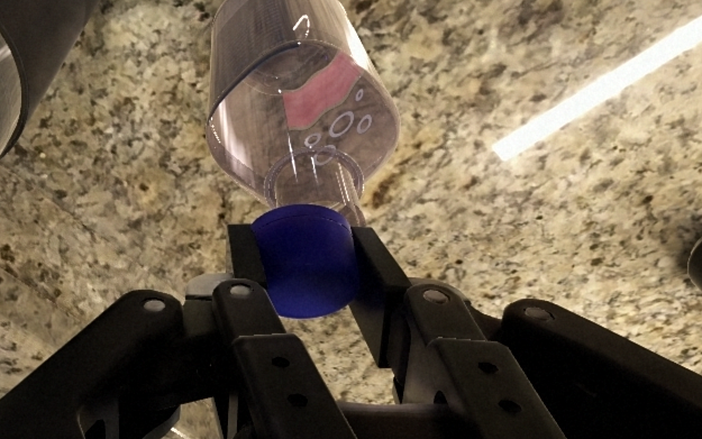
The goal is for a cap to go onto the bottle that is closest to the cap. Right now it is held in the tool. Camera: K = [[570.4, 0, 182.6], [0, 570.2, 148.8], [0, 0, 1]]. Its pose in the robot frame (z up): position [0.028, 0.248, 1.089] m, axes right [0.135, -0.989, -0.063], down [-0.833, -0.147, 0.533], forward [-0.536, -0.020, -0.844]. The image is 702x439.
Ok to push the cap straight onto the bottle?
Not yet. Tilt the cap's rear end 13° closer to the camera, pivoting on its leading end. Shift the cap 7.4 mm right and 3.7 mm farther from the camera. Then guide it straight on.

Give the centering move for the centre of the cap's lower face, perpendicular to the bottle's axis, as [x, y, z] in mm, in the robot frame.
[-0.6, -8.3, 0.0]

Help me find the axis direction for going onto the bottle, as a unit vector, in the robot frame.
[0.00, 0.00, -1.00]

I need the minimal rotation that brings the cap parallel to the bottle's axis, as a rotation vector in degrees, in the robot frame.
[-4, 13, 0]

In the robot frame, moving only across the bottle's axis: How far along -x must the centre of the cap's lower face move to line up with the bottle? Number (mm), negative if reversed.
0.6
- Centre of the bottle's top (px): (322, 229)
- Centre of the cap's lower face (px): (297, 235)
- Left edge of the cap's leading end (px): (246, 242)
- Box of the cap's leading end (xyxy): [246, 203, 350, 264]
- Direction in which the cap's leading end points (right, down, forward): [0.03, -0.71, 0.70]
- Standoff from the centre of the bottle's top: 5.3 mm
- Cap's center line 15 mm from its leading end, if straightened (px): (303, 272)
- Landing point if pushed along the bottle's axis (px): (295, 224)
